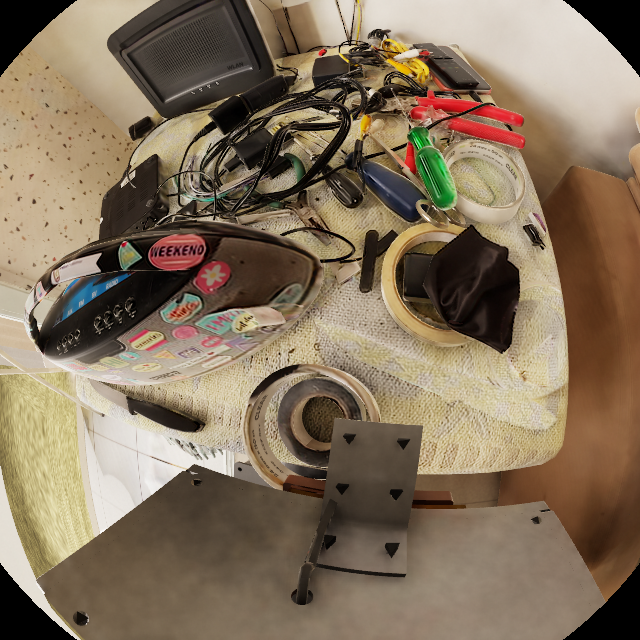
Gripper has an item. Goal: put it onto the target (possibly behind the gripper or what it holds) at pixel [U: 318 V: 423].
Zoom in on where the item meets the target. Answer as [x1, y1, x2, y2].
[230, 320, 430, 520]
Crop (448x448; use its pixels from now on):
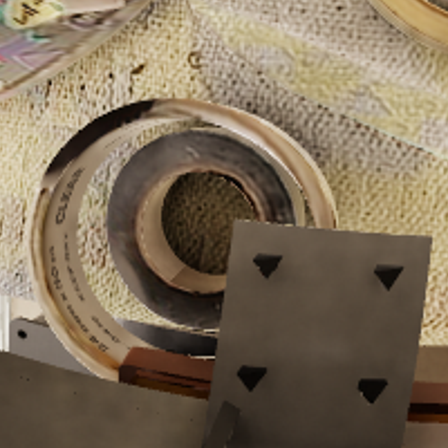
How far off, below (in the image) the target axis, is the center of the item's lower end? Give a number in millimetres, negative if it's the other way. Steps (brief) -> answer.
Leading end at x=194, y=239, target at x=198, y=232
Gap along the axis ≈ 8.2 mm
Pushed straight on, it lands at x=200, y=234
Its miss has a component of 2.3 px toward the bottom of the picture
Scale that way ≈ 2.83 px/mm
Offset = 2.3 / 2.83 = 0.8 mm
Answer: +0.8
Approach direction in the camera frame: [0.22, 0.19, 0.96]
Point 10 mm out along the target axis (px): x=191, y=237
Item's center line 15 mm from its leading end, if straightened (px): x=182, y=247
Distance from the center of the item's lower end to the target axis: 1.0 mm
